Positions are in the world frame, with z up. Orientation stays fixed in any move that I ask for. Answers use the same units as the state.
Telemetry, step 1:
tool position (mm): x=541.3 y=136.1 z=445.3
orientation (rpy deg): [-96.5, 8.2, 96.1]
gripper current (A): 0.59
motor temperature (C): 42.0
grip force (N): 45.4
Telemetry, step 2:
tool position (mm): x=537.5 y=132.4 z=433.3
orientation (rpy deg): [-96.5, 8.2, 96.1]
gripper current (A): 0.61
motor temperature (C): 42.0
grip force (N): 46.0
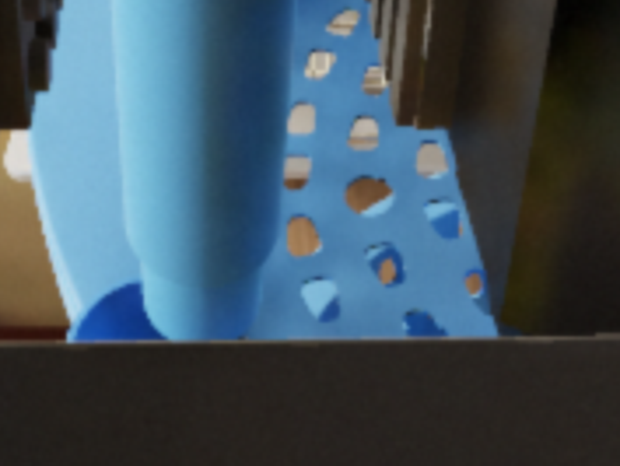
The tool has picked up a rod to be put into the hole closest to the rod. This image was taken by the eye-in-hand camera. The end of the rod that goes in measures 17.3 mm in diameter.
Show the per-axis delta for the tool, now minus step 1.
x=-3.8 y=-3.7 z=-12.0

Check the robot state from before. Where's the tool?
x=537.5 y=132.4 z=433.3

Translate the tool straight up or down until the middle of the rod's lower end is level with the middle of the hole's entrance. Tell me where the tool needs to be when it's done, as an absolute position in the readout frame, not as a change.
x=537.5 y=132.4 z=430.0

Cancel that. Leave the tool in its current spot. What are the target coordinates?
x=537.5 y=132.4 z=433.3
